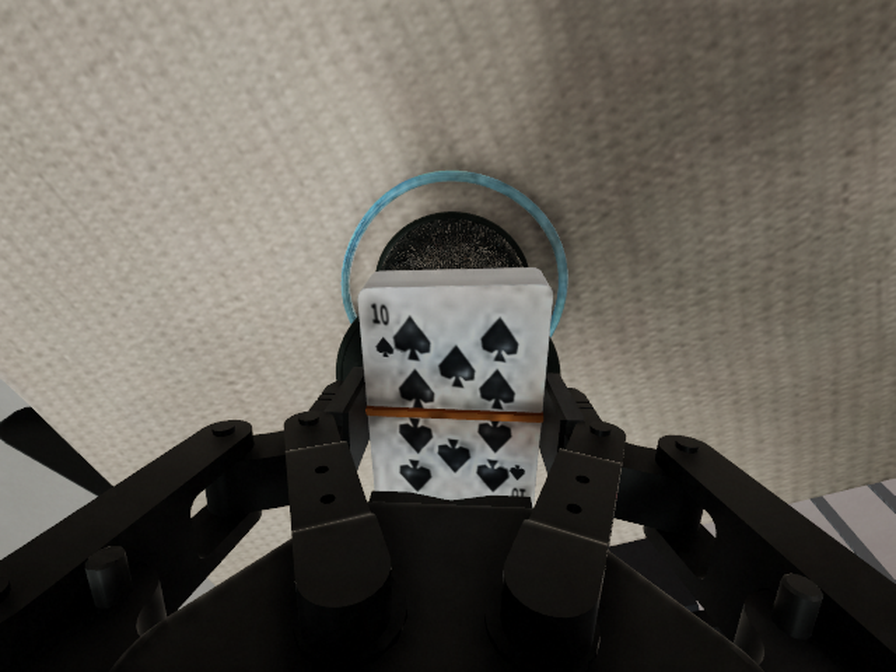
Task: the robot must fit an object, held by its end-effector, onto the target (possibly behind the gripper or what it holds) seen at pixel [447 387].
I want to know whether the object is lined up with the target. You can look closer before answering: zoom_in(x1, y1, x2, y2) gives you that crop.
zoom_in(320, 120, 740, 540)
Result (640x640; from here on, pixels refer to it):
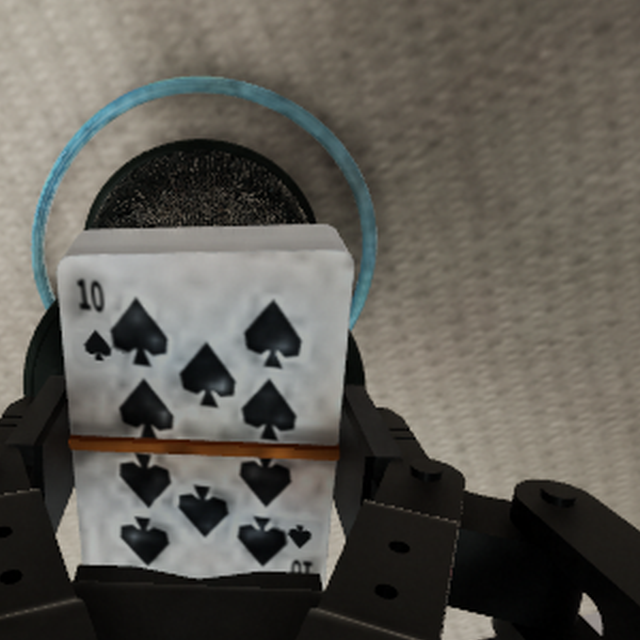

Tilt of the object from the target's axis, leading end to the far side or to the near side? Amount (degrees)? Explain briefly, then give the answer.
Leading end at (206, 403)
20 mm back along its center line: (204, 452)
If it were straight, that would be at (203, 459)
The difference has a component of 6.6 px to the near side
At about 3.85 px/mm, that's 6.6 / 3.85 = 1.7 mm
Its tail end leans asin(1.7 / 20) = 5° that way, so its leading end points to the far side
Answer: far side, 5°

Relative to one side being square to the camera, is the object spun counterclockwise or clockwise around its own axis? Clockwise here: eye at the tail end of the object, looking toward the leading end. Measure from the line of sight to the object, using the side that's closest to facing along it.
counterclockwise

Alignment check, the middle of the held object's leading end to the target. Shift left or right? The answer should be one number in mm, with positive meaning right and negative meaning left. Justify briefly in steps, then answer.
Leading end at (206, 403), target at (192, 407)
Gap along the axis ≈ 9.0 mm
Pushed straight on, it lands at (207, 381)
Its miss has a component of 13.1 px right
Scale that way ≈ 4.09 px/mm
Offset = 13.1 / 4.09 = 3.2 mm
Answer: -3.2

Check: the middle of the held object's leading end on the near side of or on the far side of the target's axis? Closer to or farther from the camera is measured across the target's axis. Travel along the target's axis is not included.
near side

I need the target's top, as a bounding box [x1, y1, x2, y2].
[22, 246, 366, 532]

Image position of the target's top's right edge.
(365, 418)

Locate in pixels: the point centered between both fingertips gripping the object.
(204, 425)

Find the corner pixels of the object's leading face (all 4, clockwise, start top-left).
(60, 229), (343, 222), (326, 545), (97, 546)

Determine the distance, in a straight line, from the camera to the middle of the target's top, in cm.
17.1 cm

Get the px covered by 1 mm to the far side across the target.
3.3

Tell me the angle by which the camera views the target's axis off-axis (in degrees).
35°

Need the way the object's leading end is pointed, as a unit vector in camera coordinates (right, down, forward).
[0.04, -0.40, 0.91]

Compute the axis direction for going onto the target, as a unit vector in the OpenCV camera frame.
[0.04, -0.48, 0.88]

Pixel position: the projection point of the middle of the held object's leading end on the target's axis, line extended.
(191, 429)
